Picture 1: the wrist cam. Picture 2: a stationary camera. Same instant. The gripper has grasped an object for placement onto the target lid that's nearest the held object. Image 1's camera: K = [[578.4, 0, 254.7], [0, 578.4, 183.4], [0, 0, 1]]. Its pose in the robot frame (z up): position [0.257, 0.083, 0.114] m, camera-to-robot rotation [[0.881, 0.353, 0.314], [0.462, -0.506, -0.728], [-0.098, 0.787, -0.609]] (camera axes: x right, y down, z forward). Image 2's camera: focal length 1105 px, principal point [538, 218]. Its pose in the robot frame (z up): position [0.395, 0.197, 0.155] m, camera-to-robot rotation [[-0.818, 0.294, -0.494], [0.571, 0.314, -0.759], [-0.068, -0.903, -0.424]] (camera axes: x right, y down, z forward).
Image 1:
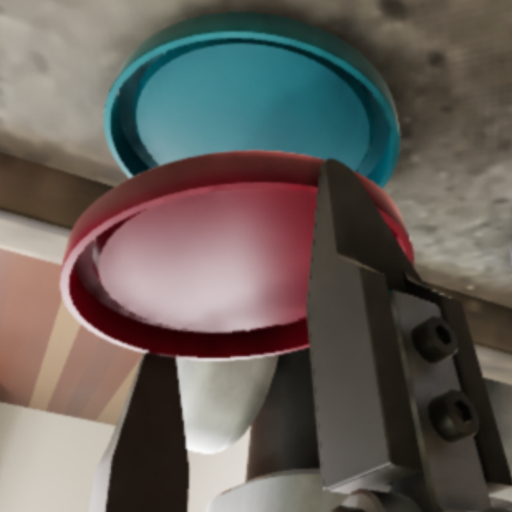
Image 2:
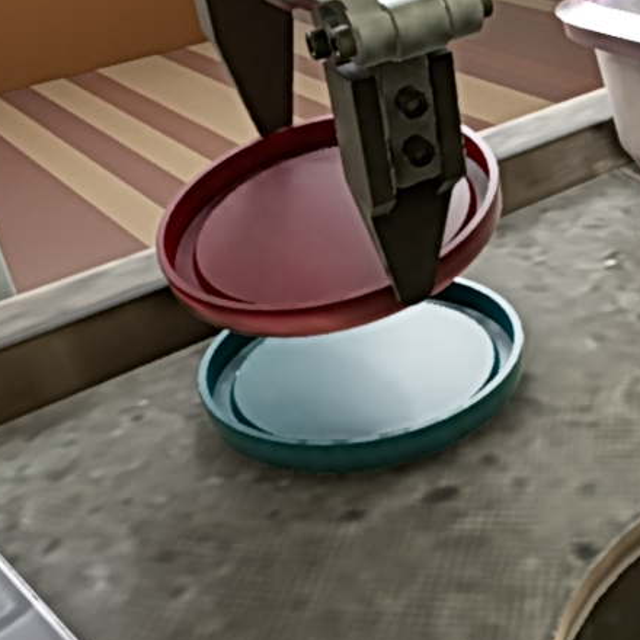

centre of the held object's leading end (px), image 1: [238, 259]
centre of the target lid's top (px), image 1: [249, 151]
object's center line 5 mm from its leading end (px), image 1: [239, 277]
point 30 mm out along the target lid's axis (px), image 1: [236, 243]
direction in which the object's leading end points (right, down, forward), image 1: [-0.09, -0.78, 0.62]
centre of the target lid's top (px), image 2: [362, 346]
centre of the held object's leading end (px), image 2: [336, 227]
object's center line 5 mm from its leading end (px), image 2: [331, 210]
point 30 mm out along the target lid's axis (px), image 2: [345, 240]
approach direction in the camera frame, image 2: [0.07, 0.90, 0.42]
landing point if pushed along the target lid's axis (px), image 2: [356, 346]
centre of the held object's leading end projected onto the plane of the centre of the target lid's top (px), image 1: [252, 155]

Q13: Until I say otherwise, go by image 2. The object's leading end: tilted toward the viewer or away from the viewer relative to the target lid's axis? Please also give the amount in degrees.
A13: 9.0 degrees away

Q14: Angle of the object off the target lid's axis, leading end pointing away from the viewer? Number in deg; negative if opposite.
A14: +9.0

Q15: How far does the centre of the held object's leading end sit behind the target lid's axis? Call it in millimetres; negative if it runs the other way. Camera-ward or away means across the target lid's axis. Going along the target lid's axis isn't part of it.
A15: +0.4

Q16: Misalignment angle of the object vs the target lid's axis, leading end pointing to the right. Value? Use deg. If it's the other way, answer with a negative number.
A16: +6.2

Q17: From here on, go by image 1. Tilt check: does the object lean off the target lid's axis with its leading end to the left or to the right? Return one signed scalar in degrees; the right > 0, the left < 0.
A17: -10.7

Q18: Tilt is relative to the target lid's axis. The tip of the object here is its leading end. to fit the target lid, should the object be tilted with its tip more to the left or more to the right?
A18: right
